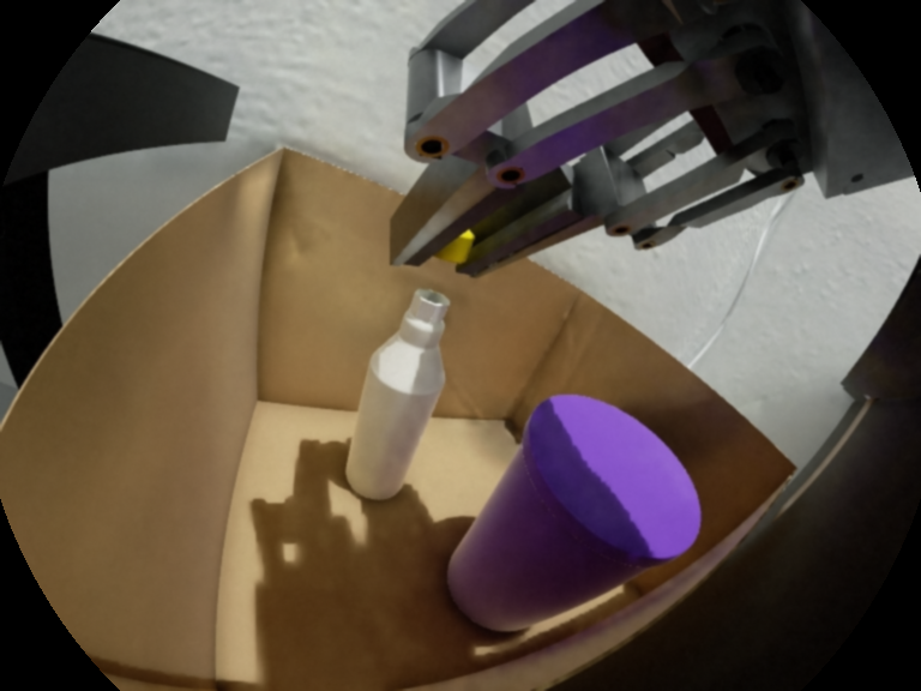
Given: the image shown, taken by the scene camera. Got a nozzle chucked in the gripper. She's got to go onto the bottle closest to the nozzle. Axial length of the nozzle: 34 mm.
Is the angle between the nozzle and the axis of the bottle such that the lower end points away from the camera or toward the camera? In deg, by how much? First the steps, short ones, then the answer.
If it were straight, the nozzle would be seen about 77° from end-on
It's seen about 76° from end-on
Its top leans 77 - 76 = 1° toward the camera, so its lower end points away from the camera
Final answer: away, 1 degree

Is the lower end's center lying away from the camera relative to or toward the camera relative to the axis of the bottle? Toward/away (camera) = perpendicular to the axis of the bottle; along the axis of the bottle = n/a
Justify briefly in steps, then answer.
Lower end at (441, 253), bottle at (432, 297)
Gap along the axis ≈ 17.5 mm
Pushed straight on, it lands at (428, 292)
Its miss has a component of 3.2 px away from the camera
Scale that way ≈ 0.85 px/mm
Offset = 3.2 / 0.85 = 3.8 mm
Final answer: away
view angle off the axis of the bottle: 69 degrees
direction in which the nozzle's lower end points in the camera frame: [-0.35, 0.82, 0.46]
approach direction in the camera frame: [-0.34, 0.82, 0.45]
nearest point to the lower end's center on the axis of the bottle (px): (446, 257)
